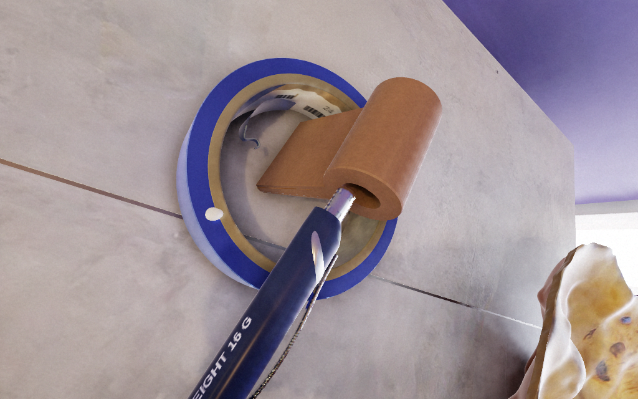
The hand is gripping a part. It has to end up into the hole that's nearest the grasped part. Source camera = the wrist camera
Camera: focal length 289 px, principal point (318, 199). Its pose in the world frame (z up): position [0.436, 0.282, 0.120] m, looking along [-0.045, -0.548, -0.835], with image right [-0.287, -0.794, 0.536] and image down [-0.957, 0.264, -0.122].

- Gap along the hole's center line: 2.0 mm
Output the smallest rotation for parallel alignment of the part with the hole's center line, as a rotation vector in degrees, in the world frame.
[6, 5, 0]
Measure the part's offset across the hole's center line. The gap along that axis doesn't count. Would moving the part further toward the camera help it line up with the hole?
No
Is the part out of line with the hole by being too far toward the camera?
Yes
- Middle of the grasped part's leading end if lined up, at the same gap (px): (357, 201)
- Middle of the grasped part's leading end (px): (348, 190)
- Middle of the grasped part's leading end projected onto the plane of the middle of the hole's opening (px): (351, 185)
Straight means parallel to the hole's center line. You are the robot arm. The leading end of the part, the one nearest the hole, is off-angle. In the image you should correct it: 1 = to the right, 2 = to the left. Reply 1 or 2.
2
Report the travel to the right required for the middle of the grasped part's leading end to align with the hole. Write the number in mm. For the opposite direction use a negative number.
3.9
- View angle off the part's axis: 68 degrees
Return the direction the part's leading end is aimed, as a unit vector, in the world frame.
[0.60, -0.79, 0.14]
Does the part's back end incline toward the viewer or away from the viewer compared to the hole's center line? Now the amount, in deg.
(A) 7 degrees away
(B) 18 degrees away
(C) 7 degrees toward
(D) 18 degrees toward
A
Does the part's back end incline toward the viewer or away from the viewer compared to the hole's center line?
Away
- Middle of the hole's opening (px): (360, 196)
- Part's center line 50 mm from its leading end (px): (245, 351)
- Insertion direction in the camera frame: [0.46, -0.79, 0.41]
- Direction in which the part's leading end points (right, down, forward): [0.53, -0.80, 0.29]
